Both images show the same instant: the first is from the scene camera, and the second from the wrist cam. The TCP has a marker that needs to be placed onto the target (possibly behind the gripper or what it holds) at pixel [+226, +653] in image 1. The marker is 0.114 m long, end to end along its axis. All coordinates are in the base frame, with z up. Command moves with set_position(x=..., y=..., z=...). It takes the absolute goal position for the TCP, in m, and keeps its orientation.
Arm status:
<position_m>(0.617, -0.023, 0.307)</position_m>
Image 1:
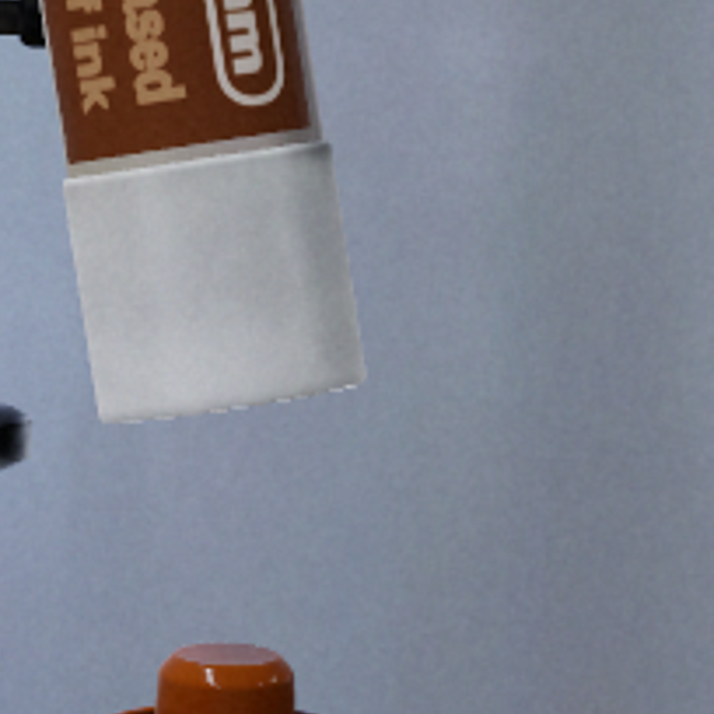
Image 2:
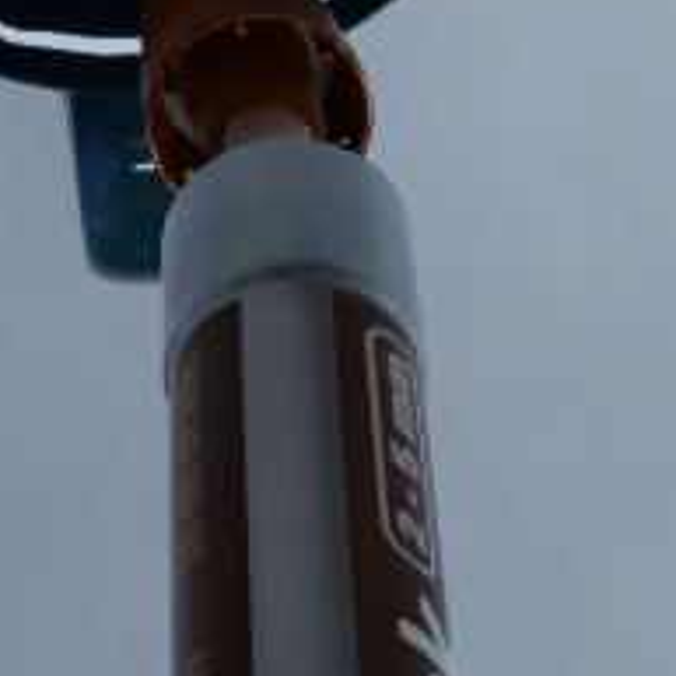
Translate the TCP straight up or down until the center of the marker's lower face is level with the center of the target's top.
set_position(x=0.617, y=-0.023, z=0.290)

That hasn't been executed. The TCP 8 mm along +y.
set_position(x=0.617, y=-0.015, z=0.307)
